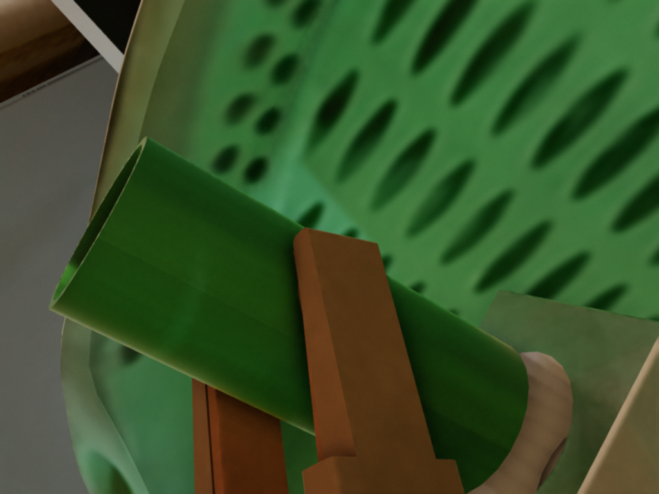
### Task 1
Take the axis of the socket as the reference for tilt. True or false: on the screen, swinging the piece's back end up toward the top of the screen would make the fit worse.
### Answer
False

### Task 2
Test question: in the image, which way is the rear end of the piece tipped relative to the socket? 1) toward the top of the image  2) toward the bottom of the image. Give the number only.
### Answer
2

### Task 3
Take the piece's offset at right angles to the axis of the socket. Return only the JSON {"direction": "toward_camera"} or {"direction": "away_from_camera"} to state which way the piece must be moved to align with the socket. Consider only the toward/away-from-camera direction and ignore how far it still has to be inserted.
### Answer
{"direction": "toward_camera"}

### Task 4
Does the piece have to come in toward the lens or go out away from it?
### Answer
in
